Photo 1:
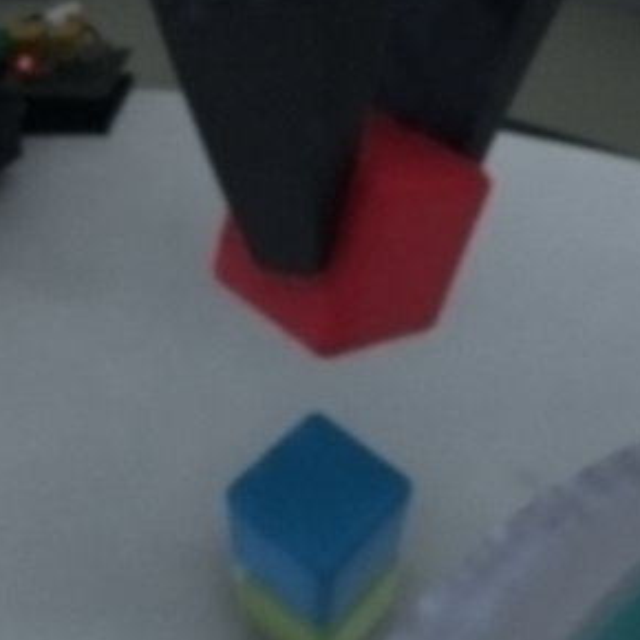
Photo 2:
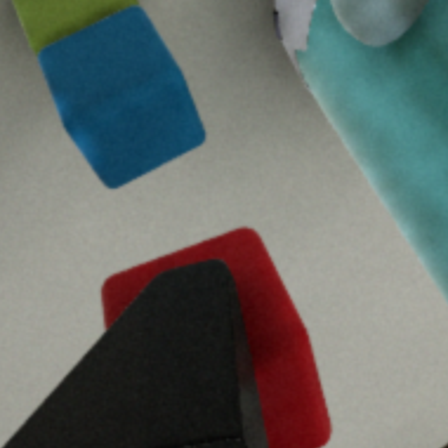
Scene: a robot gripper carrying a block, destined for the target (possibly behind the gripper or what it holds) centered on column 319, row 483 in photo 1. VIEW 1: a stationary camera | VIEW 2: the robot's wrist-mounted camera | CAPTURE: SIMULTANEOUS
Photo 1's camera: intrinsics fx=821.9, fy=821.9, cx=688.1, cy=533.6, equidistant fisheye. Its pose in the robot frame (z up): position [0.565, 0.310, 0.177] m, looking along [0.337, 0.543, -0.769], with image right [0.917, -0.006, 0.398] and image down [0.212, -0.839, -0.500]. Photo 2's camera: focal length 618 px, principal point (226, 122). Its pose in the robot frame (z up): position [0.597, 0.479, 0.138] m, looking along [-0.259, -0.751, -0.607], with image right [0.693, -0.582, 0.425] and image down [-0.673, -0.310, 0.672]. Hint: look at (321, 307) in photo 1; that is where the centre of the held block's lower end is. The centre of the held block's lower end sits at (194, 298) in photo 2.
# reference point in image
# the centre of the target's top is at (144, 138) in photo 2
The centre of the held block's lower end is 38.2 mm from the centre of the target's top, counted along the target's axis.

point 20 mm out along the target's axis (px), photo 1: (325, 412)
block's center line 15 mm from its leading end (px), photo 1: (352, 211)
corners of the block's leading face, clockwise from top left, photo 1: (203, 280), (322, 260), (436, 336), (321, 369)
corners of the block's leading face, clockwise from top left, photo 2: (97, 273), (250, 217), (279, 319), (143, 371)
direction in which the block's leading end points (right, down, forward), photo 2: [-0.25, -0.45, 0.86]
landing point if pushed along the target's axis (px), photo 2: (122, 142)
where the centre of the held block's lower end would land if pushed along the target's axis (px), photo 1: (309, 461)

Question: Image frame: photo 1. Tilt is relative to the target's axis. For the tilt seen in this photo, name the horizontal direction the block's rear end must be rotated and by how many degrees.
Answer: Left, 9.7°

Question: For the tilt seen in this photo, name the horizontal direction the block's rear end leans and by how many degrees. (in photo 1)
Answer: Right, 9.7°

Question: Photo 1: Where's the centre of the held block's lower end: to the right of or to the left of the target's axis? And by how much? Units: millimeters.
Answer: 2 mm left

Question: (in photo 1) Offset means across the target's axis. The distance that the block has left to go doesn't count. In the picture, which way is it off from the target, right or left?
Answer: left

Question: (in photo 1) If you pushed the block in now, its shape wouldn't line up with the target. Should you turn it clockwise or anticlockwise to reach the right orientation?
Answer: Turn it anticlockwise.

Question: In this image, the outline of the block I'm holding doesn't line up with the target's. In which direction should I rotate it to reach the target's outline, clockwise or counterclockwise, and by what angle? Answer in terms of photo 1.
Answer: Counterclockwise, 5.7°.

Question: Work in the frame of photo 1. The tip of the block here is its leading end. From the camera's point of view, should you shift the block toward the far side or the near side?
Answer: The near side

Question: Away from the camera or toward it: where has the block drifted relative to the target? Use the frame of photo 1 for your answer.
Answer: Away from it

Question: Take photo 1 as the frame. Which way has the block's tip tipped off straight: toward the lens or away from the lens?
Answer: Toward the lens, by 19.6°.

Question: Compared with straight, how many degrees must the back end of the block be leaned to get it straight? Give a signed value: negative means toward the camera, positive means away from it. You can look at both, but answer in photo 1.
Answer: -19.6°

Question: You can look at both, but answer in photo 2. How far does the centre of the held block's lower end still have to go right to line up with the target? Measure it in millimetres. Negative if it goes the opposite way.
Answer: 5
